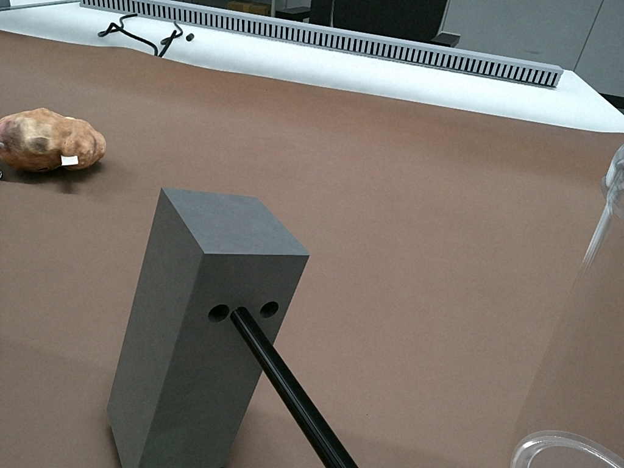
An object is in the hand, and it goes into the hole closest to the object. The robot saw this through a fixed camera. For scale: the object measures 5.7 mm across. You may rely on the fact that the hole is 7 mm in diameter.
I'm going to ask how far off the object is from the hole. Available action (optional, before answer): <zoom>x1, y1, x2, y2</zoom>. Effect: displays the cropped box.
<zoom>180, 260, 290, 370</zoom>
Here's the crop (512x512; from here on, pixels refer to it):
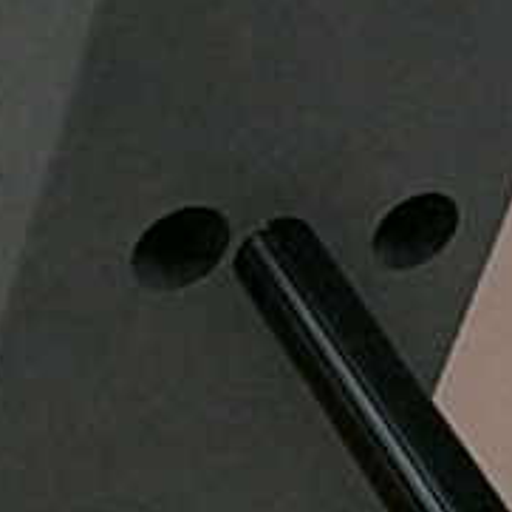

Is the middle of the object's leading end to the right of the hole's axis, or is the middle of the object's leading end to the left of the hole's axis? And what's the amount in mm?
4.9 mm right

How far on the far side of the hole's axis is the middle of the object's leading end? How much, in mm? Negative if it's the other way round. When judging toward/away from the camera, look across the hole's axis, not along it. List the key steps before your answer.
Leading end at (275, 254), hole at (181, 249)
Gap along the axis ≈ 6.0 mm
Pushed straight in, it lands at (238, 196)
Its miss has a component of 14.0 px to the near side
Scale that way ≈ 10.3 px/mm
Offset = 14.0 / 10.3 = 1.4 mm
Answer: -1.4

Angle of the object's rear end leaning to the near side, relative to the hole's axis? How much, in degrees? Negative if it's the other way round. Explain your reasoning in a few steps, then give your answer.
Leading end at (275, 254)
10 mm back along its center line: (340, 351)
If it were straight, that would be at (341, 357)
The difference has a component of 5.4 px to the near side
At about 10.22 px/mm, that's 5.4 / 10.22 = 0.5 mm
Its rear end leans asin(0.5 / 10) = 3° that way, so its leading end points to the far side
Answer: 3

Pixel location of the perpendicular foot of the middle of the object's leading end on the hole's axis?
(216, 308)

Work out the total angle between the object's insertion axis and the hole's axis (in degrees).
3
